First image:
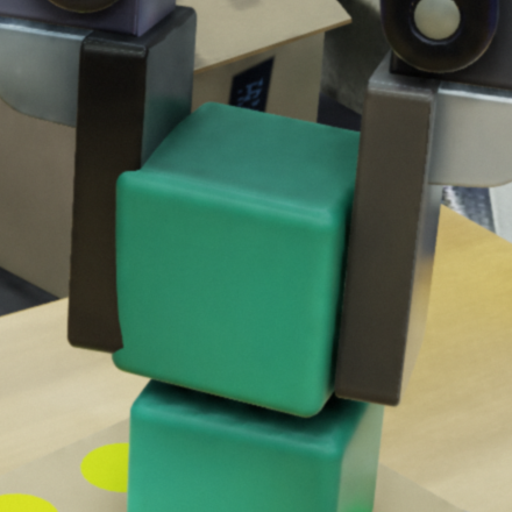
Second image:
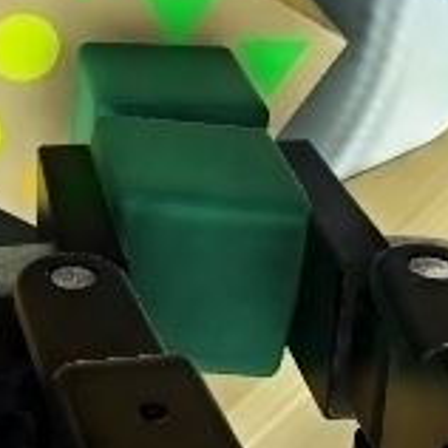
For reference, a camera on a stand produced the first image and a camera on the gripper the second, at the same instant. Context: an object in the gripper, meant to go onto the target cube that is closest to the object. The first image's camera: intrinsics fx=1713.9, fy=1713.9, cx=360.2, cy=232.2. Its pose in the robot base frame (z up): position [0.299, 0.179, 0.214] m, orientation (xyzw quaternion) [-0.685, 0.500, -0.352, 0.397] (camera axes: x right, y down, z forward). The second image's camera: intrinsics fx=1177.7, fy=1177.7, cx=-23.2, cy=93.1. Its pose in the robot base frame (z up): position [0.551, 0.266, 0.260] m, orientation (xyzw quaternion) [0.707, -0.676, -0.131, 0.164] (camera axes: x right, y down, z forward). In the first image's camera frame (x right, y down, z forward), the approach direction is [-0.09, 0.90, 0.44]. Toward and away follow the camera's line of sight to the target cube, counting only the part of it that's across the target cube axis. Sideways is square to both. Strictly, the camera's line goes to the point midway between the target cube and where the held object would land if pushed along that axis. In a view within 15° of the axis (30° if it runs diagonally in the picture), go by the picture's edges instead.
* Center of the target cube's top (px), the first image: (265, 372)
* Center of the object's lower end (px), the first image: (250, 349)
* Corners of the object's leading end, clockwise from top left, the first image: (194, 282), (384, 326), (315, 427), (105, 374)
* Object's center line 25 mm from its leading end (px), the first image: (263, 157)
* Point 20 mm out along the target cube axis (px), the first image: (275, 222)
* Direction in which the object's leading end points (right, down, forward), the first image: [-0.09, 0.90, 0.43]
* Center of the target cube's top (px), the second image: (175, 184)
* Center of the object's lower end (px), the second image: (166, 196)
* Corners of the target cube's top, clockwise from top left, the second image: (99, 104), (273, 110), (247, 260), (83, 255)
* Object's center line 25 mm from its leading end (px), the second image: (202, 291)
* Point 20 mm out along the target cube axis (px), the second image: (204, 257)
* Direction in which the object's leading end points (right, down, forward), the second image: [-0.03, -0.40, 0.91]
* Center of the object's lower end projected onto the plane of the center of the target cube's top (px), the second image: (163, 186)
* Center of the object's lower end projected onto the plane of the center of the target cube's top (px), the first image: (249, 370)
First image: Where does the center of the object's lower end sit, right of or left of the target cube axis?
Left
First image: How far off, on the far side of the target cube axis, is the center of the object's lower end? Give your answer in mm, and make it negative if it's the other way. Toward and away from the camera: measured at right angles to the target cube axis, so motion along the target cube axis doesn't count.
0.2
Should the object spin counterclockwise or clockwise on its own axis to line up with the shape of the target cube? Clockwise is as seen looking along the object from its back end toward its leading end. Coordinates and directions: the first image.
Counterclockwise
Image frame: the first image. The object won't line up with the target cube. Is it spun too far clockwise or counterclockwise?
It's spun 4° too far clockwise.
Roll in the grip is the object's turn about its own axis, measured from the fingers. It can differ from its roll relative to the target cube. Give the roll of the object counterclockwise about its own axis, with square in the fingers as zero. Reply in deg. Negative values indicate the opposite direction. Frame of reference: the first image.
-7
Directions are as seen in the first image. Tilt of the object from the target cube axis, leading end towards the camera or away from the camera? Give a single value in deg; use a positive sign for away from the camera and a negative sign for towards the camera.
0
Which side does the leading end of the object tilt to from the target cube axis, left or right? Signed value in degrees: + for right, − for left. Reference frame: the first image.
0
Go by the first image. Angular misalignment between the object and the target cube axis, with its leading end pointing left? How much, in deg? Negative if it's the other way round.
0
